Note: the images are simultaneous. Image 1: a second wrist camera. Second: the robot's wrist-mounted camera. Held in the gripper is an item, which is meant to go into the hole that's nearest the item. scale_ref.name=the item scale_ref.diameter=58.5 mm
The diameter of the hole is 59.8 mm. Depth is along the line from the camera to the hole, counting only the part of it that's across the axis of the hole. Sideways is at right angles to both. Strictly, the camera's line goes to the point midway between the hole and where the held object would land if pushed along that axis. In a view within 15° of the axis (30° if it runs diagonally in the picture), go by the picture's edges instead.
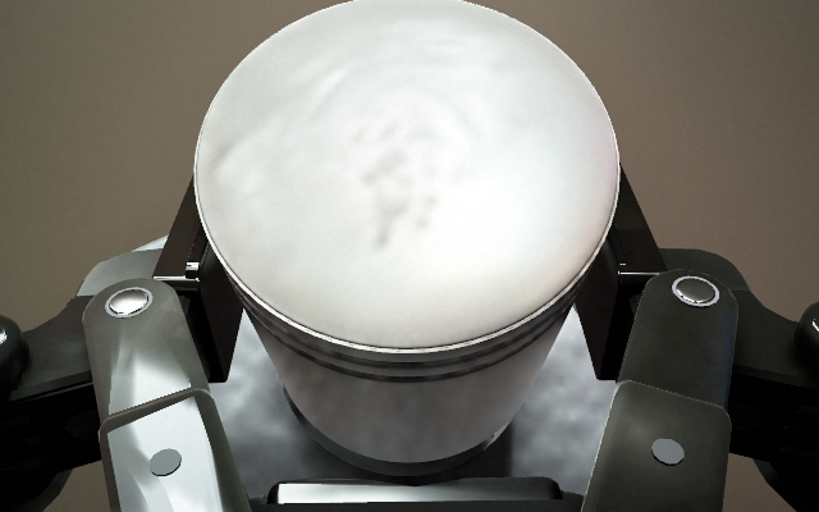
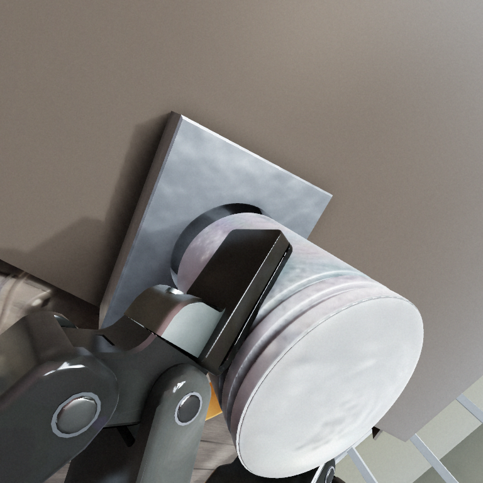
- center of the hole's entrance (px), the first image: (405, 344)
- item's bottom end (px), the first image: (408, 326)
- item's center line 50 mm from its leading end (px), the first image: (407, 213)
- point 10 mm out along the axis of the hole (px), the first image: (408, 331)
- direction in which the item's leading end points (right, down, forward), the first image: [0.00, 0.44, 0.90]
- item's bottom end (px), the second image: (239, 272)
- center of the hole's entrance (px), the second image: (229, 258)
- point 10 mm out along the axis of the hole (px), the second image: (236, 269)
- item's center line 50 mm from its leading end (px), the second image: (301, 346)
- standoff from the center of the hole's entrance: 13 mm
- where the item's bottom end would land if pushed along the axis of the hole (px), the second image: (229, 257)
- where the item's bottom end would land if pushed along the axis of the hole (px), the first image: (403, 343)
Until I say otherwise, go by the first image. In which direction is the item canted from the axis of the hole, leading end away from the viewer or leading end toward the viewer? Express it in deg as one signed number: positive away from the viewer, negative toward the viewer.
-2
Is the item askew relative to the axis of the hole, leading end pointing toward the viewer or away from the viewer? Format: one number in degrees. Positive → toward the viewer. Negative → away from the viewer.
2
